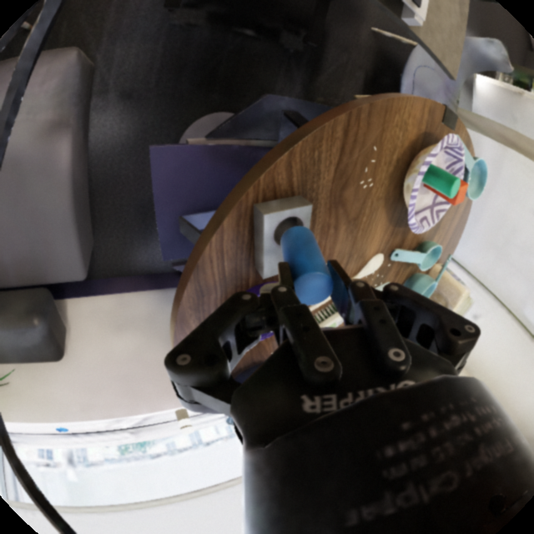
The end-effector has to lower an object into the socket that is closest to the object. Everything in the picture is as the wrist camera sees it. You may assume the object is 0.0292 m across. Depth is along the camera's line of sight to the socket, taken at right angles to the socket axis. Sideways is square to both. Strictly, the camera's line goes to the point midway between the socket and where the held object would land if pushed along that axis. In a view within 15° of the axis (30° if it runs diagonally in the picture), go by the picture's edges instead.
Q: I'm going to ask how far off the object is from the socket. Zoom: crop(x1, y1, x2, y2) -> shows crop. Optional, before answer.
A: crop(260, 190, 390, 320)
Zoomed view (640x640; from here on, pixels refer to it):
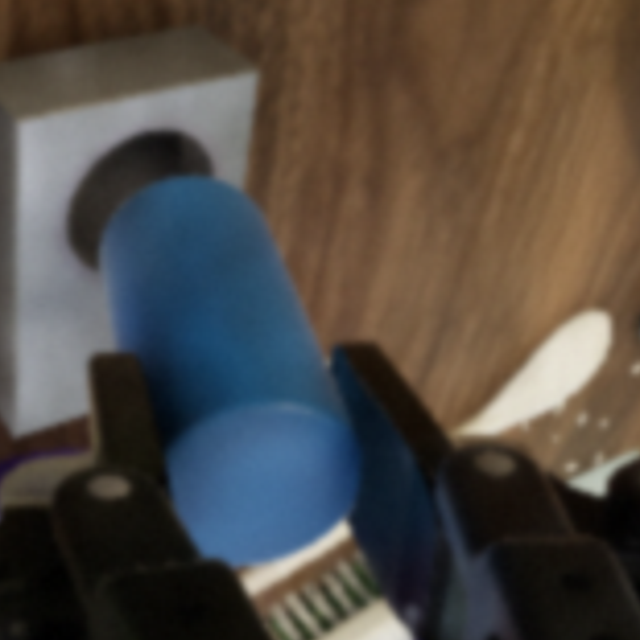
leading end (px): (184, 249)
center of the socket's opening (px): (142, 204)
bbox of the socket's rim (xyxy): [66, 129, 213, 275]
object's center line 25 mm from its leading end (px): (210, 335)
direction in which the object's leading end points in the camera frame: [-0.06, -0.61, 0.79]
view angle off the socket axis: 45°
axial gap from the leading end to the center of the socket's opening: 14.5 mm
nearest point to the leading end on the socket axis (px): (185, 247)
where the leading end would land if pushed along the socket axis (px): (141, 206)
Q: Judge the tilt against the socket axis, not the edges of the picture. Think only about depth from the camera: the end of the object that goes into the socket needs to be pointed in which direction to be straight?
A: Toward the camera
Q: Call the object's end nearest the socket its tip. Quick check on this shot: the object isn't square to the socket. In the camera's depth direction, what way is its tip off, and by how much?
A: Away from the camera, 18°
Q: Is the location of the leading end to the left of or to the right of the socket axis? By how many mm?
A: 0.3 mm left
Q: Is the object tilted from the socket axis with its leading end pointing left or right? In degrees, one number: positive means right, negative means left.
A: 14
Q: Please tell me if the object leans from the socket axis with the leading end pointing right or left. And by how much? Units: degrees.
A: 14° right
